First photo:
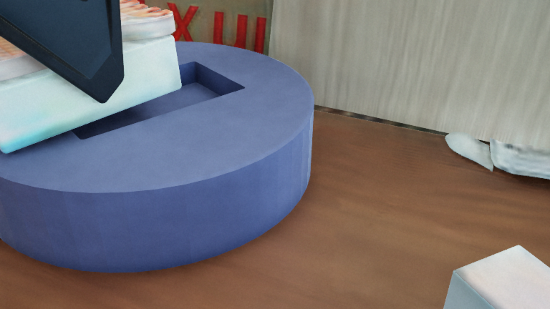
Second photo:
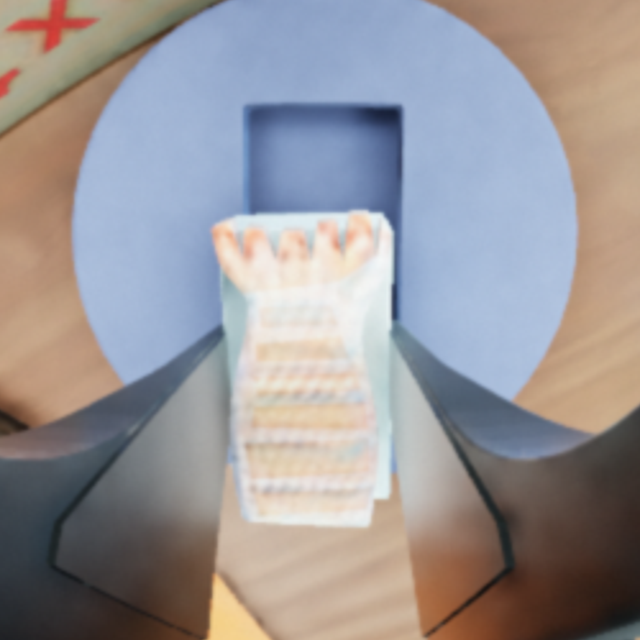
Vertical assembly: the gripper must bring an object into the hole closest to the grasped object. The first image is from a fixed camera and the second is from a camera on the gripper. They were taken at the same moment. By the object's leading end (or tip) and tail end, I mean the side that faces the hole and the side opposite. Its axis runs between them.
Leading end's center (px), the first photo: [81, 102]
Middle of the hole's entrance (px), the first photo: [147, 94]
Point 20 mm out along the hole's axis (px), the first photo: [140, 46]
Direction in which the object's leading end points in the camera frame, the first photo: [0.04, 0.83, 0.56]
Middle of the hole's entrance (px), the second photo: [322, 243]
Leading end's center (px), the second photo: [311, 344]
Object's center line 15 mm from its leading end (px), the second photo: [310, 366]
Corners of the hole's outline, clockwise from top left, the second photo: [243, 104], [403, 104], [399, 376], [249, 377]
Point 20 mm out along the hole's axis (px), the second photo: [320, 254]
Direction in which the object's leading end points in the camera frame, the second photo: [-0.08, -0.25, 0.96]
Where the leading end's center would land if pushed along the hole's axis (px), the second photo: [312, 340]
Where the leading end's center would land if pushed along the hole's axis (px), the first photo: [83, 109]

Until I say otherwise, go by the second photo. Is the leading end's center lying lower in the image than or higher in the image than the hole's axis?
Lower

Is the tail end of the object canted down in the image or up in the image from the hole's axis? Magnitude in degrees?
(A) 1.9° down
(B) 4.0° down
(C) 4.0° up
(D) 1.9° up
B

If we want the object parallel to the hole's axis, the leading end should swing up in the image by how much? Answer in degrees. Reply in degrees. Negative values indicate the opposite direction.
-4.0

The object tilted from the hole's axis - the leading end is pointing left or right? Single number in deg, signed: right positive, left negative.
-0.2
